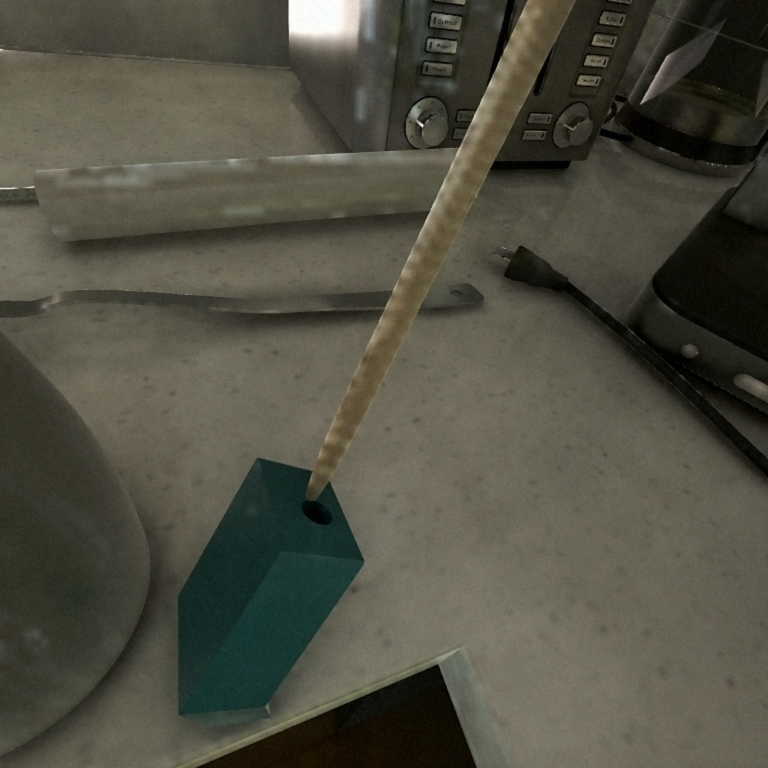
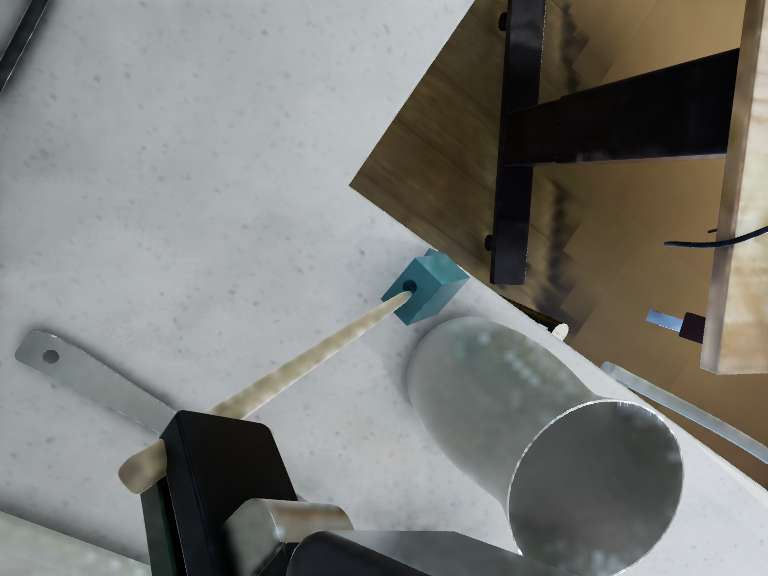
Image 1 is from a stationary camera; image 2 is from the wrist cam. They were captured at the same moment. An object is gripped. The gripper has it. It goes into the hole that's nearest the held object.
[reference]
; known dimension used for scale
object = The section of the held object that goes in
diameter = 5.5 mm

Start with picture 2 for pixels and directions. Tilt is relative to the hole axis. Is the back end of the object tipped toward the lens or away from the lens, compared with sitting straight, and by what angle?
Toward the lens, 9°
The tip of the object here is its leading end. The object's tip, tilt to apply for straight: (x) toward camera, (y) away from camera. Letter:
x
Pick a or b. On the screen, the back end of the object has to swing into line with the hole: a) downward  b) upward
b
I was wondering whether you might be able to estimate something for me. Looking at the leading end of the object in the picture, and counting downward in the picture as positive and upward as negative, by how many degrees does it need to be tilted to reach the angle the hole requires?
+5°
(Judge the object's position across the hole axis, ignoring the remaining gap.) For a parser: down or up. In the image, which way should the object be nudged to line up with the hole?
up
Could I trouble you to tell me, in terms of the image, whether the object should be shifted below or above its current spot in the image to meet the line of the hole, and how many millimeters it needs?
Above, 3.0 mm
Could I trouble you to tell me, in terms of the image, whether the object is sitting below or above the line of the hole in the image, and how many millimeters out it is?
Below, 3.0 mm
